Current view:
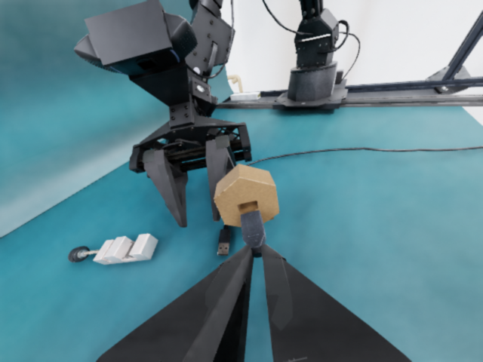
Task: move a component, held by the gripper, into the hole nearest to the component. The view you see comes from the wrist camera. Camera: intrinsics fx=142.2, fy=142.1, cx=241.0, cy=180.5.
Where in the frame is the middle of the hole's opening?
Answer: (248, 206)
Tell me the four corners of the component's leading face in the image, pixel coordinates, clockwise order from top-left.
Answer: (239, 214), (259, 209), (261, 215), (242, 220)
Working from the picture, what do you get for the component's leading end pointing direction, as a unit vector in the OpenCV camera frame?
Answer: [-0.09, -0.62, 0.78]
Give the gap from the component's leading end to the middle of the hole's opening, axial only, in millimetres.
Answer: 8.3
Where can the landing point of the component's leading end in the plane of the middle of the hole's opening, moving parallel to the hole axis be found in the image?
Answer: (249, 208)
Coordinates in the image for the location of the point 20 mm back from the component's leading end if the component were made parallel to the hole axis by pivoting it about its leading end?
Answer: (253, 233)
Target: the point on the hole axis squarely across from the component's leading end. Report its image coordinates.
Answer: (248, 212)
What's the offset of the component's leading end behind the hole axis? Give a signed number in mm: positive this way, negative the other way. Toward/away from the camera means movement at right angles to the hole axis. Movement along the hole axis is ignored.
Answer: 2.5
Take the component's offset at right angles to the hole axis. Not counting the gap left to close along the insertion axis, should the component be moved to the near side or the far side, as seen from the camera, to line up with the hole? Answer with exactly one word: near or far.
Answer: near
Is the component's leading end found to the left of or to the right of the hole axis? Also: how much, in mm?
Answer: 1.4 mm right
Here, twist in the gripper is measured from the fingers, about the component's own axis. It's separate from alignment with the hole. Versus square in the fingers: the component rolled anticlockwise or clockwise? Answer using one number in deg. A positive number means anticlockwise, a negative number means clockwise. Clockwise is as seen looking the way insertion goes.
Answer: -0.4
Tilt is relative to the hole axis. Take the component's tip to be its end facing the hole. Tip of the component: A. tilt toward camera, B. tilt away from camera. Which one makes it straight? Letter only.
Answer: B
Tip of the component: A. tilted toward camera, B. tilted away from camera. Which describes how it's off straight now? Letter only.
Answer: A
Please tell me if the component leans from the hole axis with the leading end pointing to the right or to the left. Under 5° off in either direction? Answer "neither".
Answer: neither
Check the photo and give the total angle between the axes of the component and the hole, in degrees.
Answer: 9.4
